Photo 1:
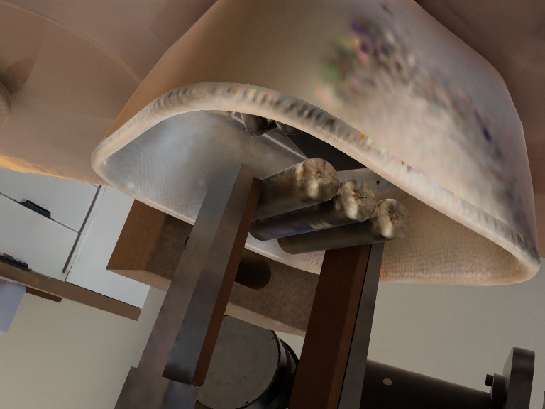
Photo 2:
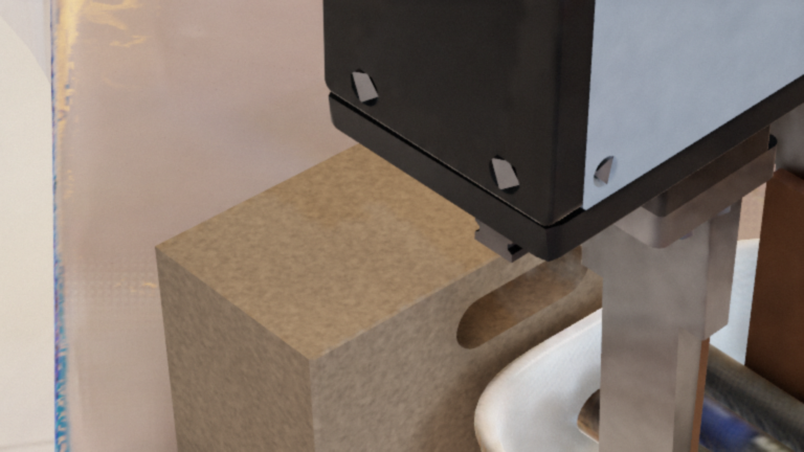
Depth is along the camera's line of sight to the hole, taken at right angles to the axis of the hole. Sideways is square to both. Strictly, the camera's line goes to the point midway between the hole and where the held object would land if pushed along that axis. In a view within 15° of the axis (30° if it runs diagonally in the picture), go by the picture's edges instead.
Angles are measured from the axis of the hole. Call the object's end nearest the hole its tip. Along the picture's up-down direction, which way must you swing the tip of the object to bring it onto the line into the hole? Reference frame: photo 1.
Upward
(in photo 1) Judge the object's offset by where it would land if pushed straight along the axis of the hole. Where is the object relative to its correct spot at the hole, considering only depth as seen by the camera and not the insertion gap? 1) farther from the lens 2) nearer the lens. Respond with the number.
2
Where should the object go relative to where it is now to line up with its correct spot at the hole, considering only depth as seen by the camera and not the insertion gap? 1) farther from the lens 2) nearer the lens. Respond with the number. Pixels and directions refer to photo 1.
1
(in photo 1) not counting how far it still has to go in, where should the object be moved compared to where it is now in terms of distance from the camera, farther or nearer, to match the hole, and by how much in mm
farther, 1.3 mm
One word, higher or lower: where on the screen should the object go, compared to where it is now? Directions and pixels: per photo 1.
lower
